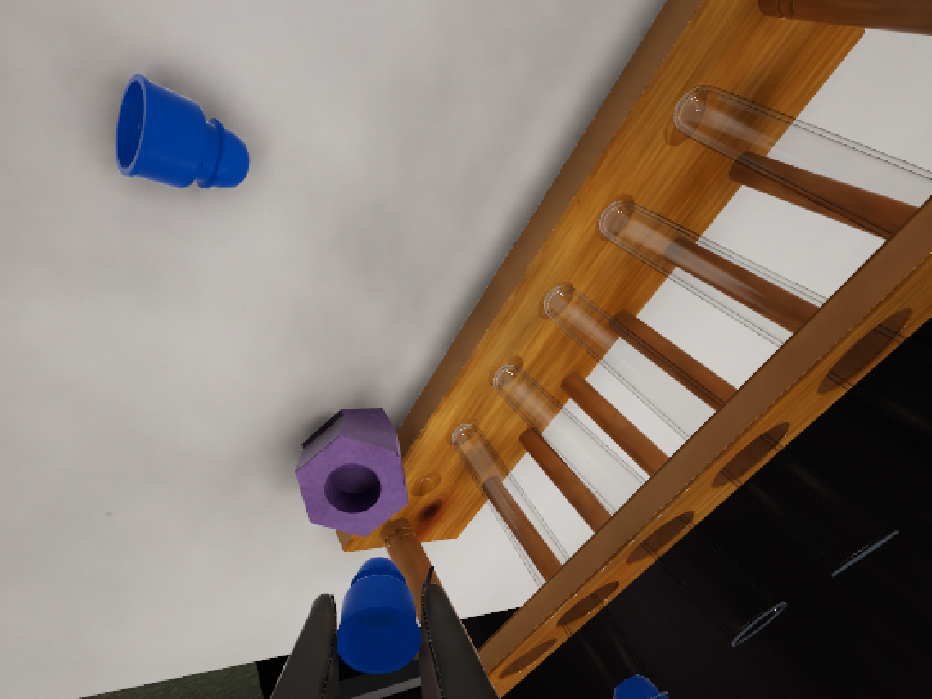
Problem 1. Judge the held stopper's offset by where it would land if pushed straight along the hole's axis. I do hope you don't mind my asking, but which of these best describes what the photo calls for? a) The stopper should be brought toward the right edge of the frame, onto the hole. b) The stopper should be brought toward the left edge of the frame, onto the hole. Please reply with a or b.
b

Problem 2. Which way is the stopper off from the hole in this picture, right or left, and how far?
Right, 8 mm

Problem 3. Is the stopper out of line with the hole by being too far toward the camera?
Yes

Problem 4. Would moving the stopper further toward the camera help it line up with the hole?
No

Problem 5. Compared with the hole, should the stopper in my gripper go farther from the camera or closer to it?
It should go farther from the camera.
